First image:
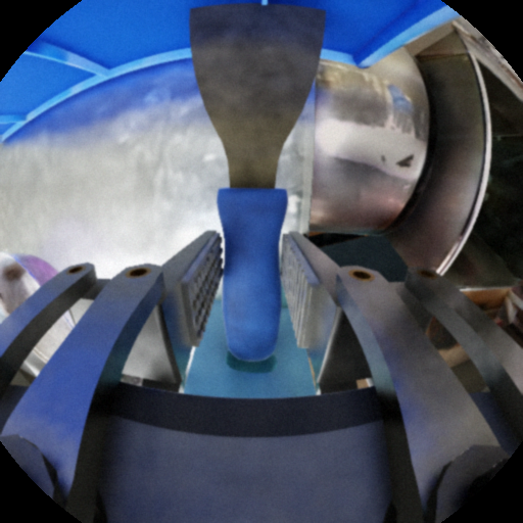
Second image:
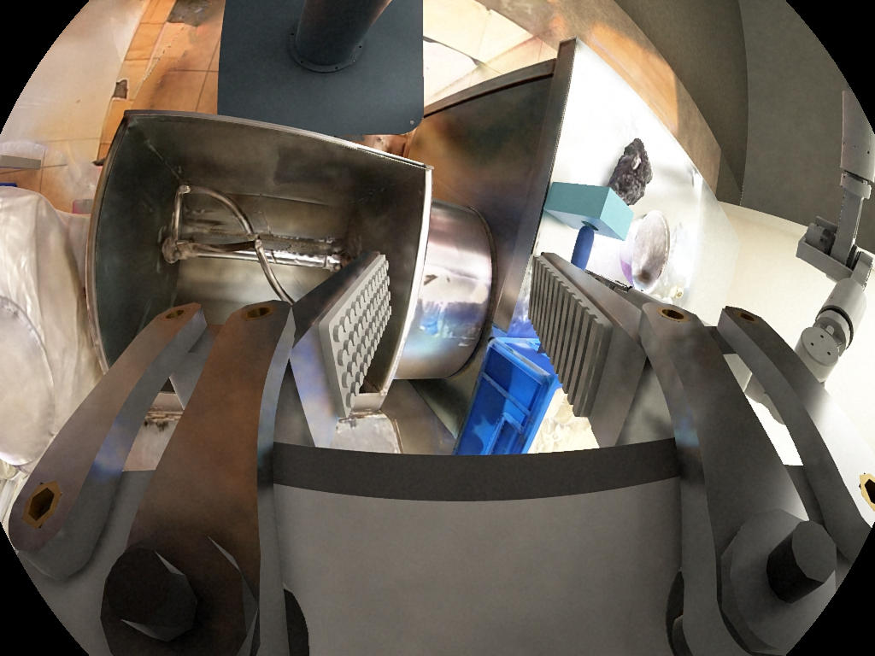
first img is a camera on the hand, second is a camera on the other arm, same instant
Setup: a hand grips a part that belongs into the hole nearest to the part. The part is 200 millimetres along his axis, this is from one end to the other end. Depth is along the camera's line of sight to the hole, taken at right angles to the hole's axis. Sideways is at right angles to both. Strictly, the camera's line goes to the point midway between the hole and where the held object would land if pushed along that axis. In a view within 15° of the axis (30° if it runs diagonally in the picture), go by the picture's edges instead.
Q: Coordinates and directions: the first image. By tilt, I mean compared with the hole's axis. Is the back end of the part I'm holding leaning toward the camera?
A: Yes.

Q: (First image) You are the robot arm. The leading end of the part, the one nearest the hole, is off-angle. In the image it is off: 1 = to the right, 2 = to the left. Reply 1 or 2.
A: 1

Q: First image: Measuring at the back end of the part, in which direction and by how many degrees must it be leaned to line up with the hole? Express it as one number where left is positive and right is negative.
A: -8°

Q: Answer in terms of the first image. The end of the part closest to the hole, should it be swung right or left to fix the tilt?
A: It should be swung left.

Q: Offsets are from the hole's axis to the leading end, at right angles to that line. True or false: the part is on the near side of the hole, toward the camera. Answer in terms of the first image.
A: False

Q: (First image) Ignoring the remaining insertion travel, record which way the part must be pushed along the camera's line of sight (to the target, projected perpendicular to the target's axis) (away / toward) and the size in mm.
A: Toward, 1.9 mm
